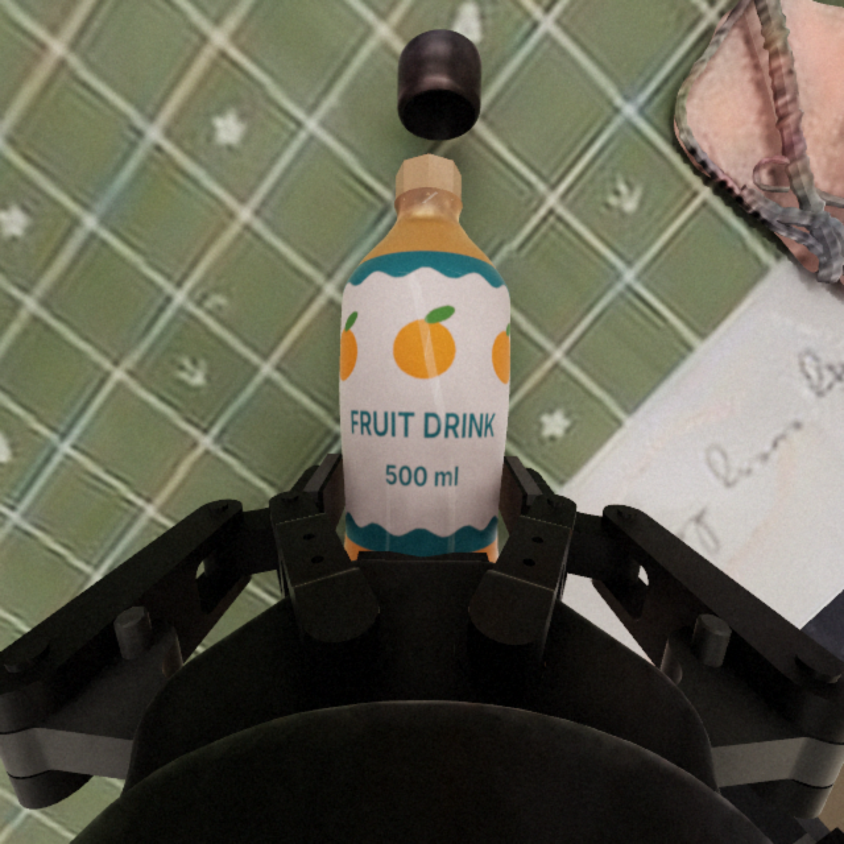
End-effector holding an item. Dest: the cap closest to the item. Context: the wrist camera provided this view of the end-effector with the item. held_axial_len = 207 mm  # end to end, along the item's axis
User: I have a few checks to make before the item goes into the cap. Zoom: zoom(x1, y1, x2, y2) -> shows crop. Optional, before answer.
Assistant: zoom(280, 30, 640, 390)
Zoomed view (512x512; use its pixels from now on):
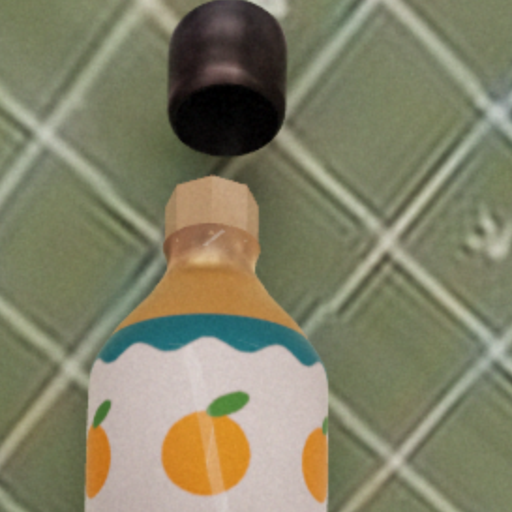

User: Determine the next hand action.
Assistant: Tilt the item's back end 5 degrees away from the viewer, pivoting on its leading end. Move the item 3.3 mm to the right and 4.7 mm toward the viewer. Then push it straight in.
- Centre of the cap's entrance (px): [226, 124]
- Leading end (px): [212, 206]
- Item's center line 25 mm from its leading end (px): [209, 302]
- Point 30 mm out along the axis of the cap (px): [223, 250]
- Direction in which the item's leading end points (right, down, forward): [0.02, -1.00, -0.04]
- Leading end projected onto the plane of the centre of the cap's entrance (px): [213, 135]
